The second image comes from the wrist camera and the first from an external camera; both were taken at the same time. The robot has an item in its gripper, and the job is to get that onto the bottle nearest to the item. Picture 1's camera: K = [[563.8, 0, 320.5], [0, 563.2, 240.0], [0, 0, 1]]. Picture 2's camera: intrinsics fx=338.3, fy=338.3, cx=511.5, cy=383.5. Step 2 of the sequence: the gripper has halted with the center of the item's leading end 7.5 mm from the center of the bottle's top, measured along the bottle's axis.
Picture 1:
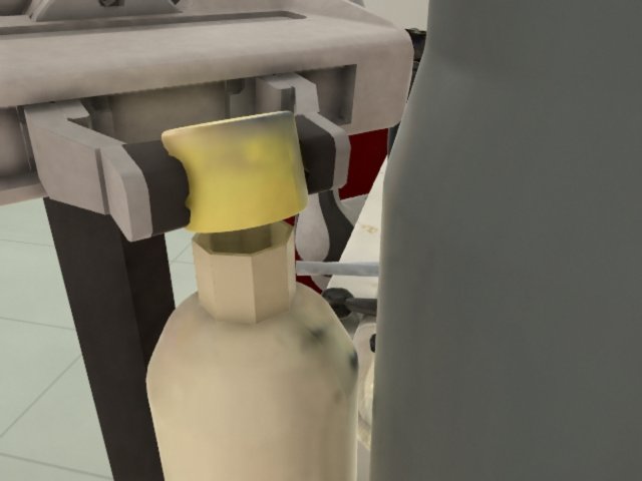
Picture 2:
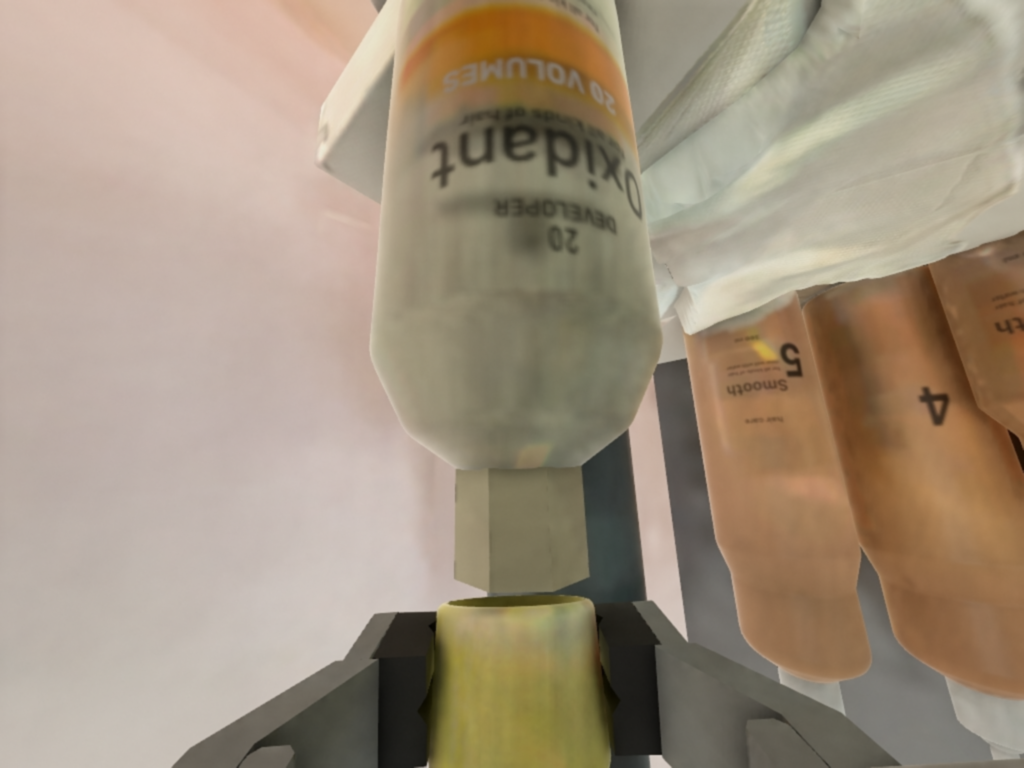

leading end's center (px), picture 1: (246, 216)
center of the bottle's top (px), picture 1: (243, 232)
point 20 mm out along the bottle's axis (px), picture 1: (238, 164)
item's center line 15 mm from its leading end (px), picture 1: (235, 159)
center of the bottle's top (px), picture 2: (521, 569)
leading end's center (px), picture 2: (515, 600)
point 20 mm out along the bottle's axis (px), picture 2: (525, 681)
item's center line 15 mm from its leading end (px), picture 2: (518, 689)
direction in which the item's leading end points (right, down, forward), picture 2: [-0.03, -0.88, 0.48]
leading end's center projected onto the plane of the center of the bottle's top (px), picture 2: (514, 562)
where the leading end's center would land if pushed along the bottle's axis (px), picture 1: (248, 241)

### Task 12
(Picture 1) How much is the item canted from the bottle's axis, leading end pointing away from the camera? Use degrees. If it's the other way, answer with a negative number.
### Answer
-14

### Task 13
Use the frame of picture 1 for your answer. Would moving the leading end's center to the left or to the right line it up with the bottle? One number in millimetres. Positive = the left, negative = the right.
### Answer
+1.1

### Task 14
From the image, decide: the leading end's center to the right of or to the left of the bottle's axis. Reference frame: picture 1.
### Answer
right

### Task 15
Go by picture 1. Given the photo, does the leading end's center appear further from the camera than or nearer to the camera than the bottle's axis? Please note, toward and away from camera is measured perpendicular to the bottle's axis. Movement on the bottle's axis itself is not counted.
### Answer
nearer

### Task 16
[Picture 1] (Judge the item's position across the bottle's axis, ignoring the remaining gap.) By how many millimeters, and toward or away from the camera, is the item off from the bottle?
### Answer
5.5 mm toward the camera.

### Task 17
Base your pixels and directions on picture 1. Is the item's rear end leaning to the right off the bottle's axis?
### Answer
no

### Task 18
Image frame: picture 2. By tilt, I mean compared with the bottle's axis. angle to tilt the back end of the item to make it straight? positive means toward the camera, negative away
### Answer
-15°

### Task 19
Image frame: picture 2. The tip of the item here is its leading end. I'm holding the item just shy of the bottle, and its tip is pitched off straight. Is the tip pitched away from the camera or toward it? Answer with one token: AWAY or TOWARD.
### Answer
AWAY
